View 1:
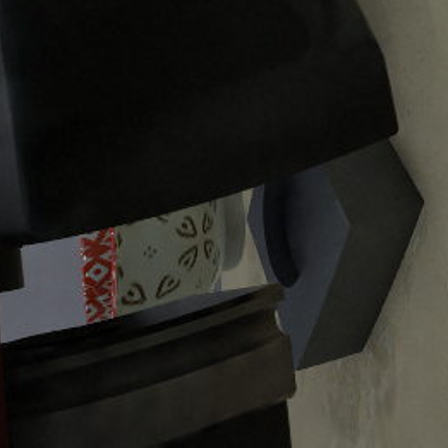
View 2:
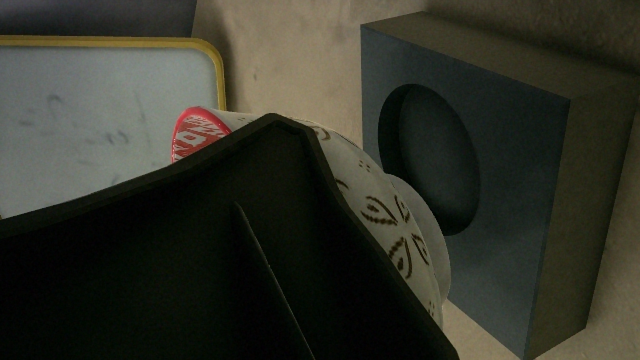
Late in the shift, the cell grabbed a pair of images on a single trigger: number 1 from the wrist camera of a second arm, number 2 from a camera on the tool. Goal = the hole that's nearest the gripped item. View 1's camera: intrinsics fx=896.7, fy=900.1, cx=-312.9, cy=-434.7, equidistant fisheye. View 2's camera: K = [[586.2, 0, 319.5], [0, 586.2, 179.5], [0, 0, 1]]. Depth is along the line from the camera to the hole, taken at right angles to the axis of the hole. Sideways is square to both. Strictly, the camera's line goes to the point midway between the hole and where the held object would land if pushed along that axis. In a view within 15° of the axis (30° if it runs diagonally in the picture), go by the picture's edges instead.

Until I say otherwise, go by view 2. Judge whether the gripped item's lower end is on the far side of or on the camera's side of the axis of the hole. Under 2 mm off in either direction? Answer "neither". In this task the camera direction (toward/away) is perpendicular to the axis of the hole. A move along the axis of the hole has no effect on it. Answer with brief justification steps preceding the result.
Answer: View 2: leading end at (403, 242), hole at (423, 161)
View 1: leading end at (231, 215), hole at (282, 225)
Let g be the gap along the axis, d the offset away from view 2's camera, and s the offset downward in view 2
s ≈ 24.2 mm
In view 2 it looks 15.4 mm out along the axis: 0.82 g + 0.57 d - 0.04 s = 15.4
In view 1 it looks -9.9 mm across the axis (down is positive): 0.97 d + 0.22 s = -9.9
Solving: g = 30.9 mm, d = -15.7 mm
Answer: Camera's side
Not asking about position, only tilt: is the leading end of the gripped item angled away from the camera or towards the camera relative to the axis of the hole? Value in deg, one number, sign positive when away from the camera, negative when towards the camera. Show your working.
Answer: If it were straight, the gripped item would be seen about 60° from end-on
It's seen about 60° from end-on
Its tail end leans 60 - 60 = 0°
Answer: 0
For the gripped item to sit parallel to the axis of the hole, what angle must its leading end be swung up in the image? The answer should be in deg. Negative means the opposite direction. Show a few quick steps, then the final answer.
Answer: Leading end at (403, 242)
10 mm back along its center line: (378, 252)
If it were straight, that would be at (378, 252)
The difference has a component of 0.4 px up in the image
At about 3.09 px/mm, that's 0.4 / 3.09 = 0.1 mm
Its tail end leans asin(0.1 / 10) = 1° that way, so its leading end points down in the image
Answer: +1
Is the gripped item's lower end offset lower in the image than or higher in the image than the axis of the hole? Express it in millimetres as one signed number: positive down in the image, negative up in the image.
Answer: +24.2
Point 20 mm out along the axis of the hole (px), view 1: (240, 235)
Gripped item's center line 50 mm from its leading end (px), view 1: (114, 237)
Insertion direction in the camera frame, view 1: [0.96, -0.15, -0.25]
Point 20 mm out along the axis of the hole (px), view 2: (381, 176)
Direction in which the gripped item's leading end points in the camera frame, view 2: [0.86, -0.28, 0.42]
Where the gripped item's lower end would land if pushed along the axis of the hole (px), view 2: (472, 213)
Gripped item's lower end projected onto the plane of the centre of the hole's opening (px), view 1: (299, 198)
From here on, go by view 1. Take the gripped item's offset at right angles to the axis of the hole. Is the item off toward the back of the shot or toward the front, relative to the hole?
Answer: Toward the front
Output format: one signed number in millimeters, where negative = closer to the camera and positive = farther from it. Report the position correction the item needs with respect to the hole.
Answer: 27.0
